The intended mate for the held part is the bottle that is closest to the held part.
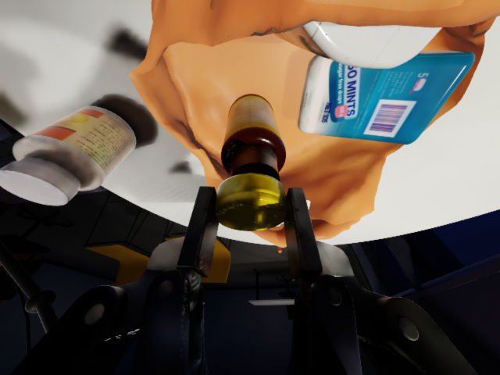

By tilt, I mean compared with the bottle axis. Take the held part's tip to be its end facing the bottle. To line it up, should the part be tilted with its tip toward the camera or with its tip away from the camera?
Tilt it 6.7° with its tip away from the camera.
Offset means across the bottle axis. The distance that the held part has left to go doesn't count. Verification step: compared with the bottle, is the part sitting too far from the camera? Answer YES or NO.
NO
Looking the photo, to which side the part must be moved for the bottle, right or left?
Right
